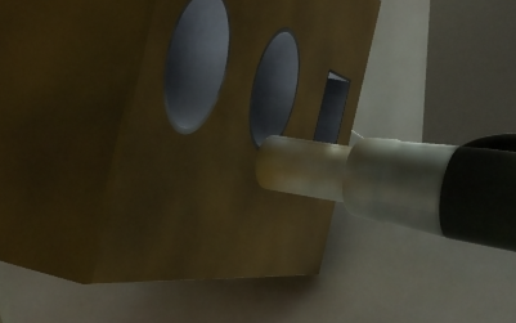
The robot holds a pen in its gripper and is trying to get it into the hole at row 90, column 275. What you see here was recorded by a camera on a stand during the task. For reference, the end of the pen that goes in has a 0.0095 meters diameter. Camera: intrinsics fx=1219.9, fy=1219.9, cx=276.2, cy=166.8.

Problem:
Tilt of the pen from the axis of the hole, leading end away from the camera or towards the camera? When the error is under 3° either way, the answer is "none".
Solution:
Away
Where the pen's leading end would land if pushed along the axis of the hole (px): (248,157)
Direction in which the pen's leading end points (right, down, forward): [-0.89, -0.15, 0.44]
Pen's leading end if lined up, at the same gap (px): (293,94)
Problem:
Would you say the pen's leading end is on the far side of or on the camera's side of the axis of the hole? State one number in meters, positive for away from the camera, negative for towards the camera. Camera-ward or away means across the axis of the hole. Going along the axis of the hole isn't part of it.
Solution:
-0.0040
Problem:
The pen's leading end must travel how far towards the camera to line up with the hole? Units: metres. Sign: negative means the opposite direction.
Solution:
-0.0040
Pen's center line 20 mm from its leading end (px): (434,188)
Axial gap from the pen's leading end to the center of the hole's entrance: 0.0023 m
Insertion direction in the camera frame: [-0.92, -0.21, 0.34]
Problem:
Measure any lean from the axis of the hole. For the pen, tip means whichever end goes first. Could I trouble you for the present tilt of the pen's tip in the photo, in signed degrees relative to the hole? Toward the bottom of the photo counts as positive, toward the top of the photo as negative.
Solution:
+3°
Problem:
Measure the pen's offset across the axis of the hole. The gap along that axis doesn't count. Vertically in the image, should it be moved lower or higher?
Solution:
Higher
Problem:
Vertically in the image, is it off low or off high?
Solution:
Low
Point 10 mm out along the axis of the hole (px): (356,107)
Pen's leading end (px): (266,161)
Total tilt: 7°
